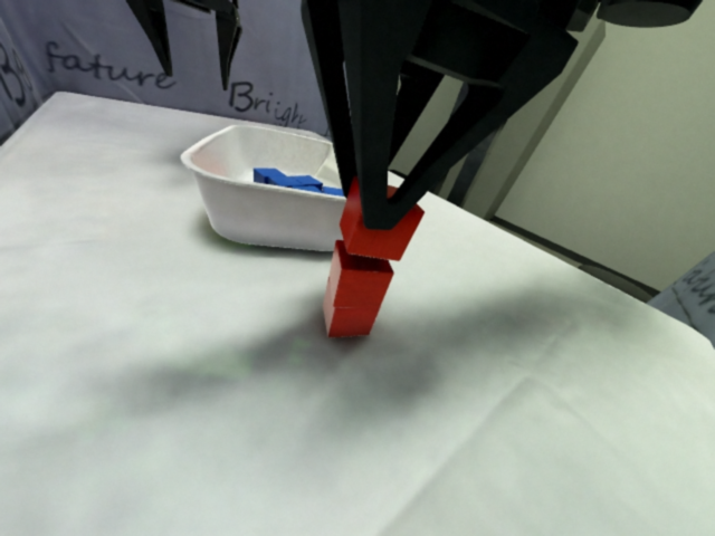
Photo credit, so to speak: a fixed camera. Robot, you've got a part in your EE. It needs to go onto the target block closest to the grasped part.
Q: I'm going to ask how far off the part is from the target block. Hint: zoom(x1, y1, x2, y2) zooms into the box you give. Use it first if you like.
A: zoom(290, 160, 440, 310)
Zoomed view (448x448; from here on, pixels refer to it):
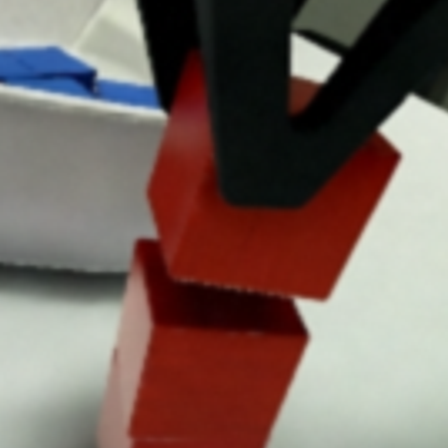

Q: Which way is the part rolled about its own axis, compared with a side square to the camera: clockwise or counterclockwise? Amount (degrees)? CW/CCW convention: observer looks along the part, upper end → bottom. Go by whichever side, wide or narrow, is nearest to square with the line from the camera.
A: 24 degrees counterclockwise

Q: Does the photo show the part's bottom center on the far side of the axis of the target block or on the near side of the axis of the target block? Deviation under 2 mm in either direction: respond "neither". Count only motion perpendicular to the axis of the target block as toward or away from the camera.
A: neither

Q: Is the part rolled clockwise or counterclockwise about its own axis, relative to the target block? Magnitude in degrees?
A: 1 degree counterclockwise

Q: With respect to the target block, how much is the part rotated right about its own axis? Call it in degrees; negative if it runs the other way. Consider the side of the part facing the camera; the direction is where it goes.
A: 1

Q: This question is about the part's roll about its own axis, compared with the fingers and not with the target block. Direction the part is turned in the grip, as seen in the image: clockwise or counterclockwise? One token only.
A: clockwise

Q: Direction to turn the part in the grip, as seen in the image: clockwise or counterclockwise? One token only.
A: counterclockwise

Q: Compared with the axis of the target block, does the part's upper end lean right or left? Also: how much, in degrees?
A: 5 degrees right

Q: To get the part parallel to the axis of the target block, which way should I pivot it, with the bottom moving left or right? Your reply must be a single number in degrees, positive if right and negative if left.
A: 5

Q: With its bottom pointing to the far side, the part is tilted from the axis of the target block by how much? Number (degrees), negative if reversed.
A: -2

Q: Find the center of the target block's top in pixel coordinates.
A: (220, 282)

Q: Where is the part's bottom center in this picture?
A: (231, 246)

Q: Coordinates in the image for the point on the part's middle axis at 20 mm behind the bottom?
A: (268, 154)

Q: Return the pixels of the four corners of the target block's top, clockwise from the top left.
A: (135, 234), (272, 249), (314, 336), (153, 325)

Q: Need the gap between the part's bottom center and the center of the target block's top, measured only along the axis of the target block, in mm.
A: 9

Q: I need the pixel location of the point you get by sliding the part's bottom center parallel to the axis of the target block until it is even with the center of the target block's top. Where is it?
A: (220, 283)

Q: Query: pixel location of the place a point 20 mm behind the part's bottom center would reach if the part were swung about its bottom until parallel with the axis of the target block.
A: (259, 152)
